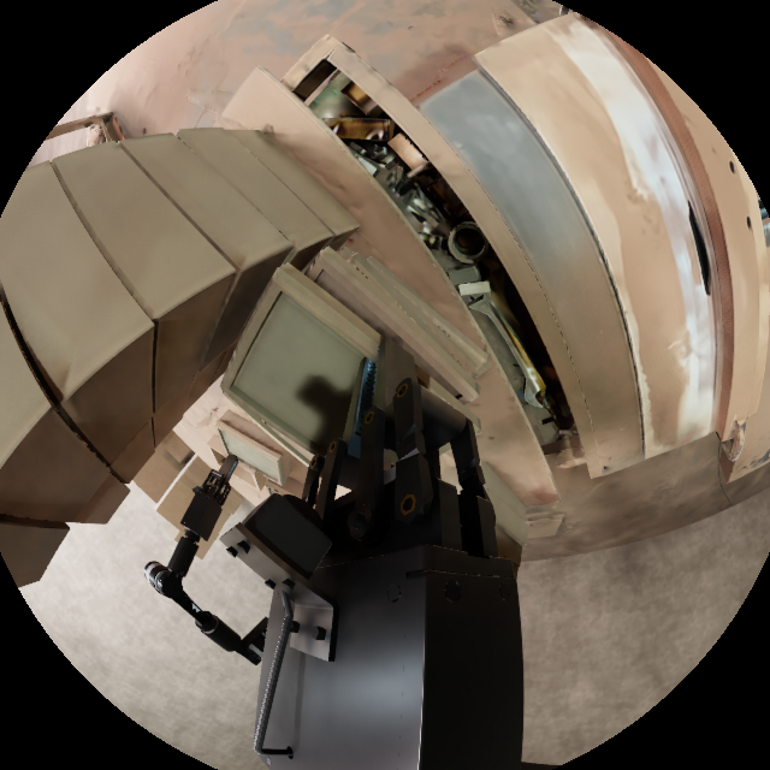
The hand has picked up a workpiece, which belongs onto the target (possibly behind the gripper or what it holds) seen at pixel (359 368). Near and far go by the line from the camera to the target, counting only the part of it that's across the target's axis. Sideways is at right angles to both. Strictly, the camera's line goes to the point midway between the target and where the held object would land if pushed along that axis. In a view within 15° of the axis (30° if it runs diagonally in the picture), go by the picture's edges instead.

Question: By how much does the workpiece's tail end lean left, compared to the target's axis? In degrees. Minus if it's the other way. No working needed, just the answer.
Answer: -6
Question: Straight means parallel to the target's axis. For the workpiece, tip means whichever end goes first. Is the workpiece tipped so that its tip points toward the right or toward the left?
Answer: Its tip points toward the left.
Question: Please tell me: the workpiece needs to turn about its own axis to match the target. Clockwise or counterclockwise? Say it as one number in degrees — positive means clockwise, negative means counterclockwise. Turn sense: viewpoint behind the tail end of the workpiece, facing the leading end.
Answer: 0
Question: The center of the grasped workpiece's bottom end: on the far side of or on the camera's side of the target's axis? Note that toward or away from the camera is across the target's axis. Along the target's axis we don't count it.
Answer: camera's side
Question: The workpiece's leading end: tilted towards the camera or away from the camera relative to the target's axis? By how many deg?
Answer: 7° away
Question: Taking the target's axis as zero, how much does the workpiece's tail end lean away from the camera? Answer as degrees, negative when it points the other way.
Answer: -7
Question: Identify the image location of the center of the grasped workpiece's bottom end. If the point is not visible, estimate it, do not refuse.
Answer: (340, 398)
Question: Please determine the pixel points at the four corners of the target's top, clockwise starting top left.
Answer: (319, 253), (477, 398), (388, 446), (266, 345)
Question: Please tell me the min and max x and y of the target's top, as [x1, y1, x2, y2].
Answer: [266, 253, 477, 446]
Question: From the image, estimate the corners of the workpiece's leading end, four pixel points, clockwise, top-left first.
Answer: (287, 261), (481, 420), (376, 481), (226, 378)
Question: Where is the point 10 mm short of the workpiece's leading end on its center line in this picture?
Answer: (336, 407)
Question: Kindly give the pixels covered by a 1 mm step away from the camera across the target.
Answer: 0.8
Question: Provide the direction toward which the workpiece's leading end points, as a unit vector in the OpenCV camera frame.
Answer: [0.17, -0.60, 0.79]
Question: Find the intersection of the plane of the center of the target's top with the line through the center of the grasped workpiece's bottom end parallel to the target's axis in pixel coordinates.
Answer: (362, 365)
